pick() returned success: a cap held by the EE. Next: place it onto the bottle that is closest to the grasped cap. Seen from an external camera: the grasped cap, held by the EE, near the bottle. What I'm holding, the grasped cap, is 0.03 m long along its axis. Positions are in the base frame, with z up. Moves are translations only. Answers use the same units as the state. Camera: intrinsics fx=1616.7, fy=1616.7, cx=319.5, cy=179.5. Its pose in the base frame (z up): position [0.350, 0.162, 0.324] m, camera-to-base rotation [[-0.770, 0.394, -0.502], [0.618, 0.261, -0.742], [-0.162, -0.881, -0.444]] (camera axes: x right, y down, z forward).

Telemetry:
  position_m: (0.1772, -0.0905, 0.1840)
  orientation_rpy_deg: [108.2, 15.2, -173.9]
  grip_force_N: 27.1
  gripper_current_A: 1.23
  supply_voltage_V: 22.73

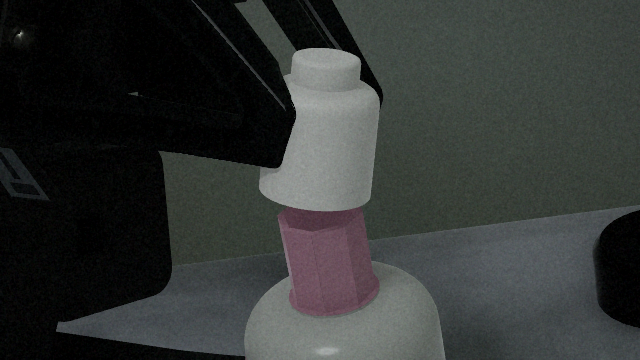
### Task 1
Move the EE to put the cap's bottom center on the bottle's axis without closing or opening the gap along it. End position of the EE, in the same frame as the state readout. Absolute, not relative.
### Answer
(0.1772, -0.0903, 0.1840)

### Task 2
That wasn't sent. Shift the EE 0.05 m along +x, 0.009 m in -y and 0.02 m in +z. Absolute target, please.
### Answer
(0.2272, -0.0995, 0.2040)
